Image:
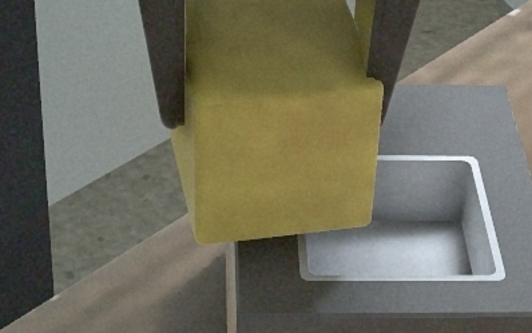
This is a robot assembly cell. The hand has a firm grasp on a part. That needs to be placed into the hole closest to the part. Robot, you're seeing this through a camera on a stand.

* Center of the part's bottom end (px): [268, 182]
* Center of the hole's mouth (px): [393, 214]
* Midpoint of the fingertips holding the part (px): [279, 128]
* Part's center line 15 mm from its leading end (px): [270, 99]
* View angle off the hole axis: 51°
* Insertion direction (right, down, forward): [-0.08, 0.80, 0.60]
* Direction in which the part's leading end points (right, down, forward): [-0.07, 0.78, 0.62]
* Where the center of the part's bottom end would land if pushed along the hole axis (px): [266, 208]

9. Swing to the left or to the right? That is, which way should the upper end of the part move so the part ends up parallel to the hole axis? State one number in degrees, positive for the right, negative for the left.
0

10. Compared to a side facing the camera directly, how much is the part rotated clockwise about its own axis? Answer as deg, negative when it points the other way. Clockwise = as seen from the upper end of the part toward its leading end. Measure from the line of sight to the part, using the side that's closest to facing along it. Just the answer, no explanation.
-12

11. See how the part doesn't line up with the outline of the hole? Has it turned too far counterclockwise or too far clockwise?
counterclockwise

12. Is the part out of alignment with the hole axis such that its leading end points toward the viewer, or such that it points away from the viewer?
Away

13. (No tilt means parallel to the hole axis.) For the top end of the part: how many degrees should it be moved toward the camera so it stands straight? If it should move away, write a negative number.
-2°

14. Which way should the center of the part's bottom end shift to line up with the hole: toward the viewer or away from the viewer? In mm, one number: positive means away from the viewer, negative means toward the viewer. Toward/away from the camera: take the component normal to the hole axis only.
1.0

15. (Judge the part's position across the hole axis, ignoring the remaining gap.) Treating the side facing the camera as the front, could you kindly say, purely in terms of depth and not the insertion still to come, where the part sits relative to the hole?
In front of it
